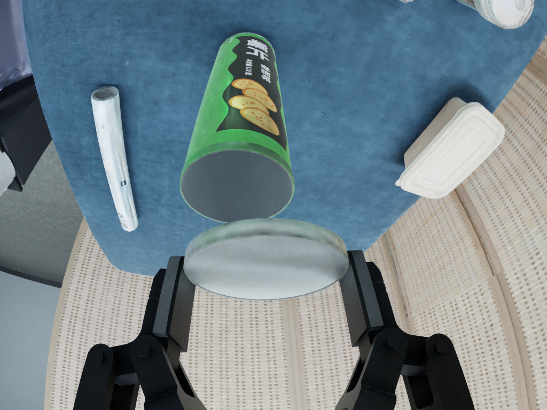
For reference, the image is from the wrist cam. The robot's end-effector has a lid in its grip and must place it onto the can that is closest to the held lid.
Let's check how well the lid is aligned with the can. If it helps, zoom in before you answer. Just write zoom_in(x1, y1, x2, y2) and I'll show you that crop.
zoom_in(210, 10, 480, 280)
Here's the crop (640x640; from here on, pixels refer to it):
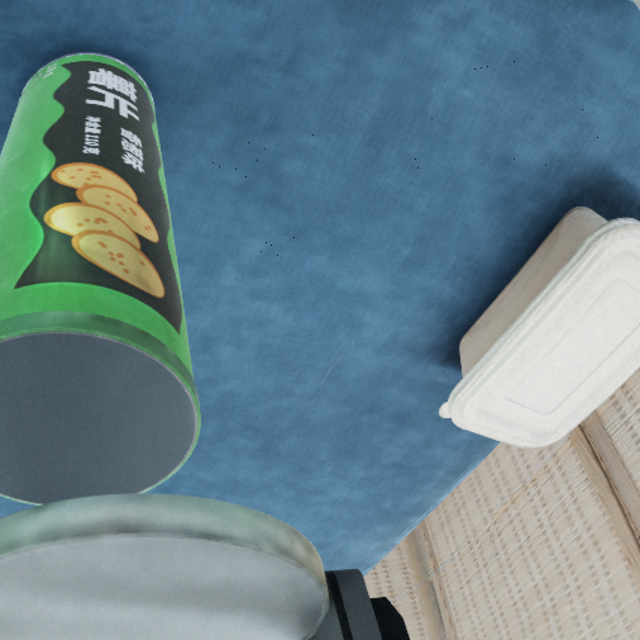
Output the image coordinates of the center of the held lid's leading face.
(133, 599)
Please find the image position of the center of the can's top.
(63, 433)
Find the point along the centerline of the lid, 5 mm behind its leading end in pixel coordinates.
(133, 625)
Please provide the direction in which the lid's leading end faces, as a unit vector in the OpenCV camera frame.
[-0.04, -0.80, 0.60]
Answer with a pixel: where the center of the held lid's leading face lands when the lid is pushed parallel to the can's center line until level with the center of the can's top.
(125, 395)
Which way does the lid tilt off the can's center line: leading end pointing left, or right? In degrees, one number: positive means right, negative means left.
1
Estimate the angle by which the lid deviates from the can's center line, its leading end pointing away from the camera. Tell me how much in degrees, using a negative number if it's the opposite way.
0
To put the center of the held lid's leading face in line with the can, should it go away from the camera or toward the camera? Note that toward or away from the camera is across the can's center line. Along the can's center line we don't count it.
away
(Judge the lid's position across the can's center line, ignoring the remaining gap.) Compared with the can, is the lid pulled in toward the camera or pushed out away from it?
Pulled in
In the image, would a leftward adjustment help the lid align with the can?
Yes
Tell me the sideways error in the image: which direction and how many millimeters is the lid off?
Right, 14.6 mm
